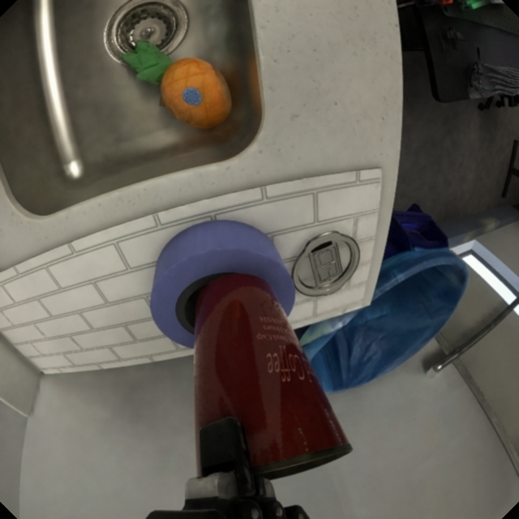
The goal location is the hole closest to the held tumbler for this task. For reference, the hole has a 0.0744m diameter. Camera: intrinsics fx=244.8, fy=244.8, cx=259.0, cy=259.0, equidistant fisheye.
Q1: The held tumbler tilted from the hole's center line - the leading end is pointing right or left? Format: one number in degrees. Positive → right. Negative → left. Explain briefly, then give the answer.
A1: Leading end at [236, 304]
50 mm back along its center line: [246, 351]
If it were straight, that would be at [247, 351]
The difference has a component of 0.7 px left
At about 1.36 px/mm, that's 0.7 / 1.36 = 0.5 mm
Its tail end leans asin(0.5 / 50) = 1° that way, so its leading end points right
=> 1
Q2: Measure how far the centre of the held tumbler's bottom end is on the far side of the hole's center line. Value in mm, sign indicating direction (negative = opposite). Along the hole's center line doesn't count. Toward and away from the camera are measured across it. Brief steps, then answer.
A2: Leading end at [236, 304], hole at [224, 310]
Gap along the axis ≈ 5.7 mm
Pushed straight in, it lands at [235, 299]
Its miss has a component of 9.4 px towards the camera
Scale that way ≈ 0.76 px/mm
Offset = 9.4 / 0.76 = 12.4 mm
=> -12.4
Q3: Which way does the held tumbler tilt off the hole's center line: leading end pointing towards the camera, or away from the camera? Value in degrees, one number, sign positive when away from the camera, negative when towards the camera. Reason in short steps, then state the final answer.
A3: If it were straight, the held tumbler would be seen about 47° from end-on
It's seen about 46° from end-on
Its tail end leans 47 - 46 = 1° towards the camera, so its leading end points away from the camera
=> 1
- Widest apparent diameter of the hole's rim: 80 px
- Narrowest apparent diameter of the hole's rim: 54 px
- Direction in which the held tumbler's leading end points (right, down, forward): [-0.21, -0.56, 0.80]
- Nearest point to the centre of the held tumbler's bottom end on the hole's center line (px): [225, 315]
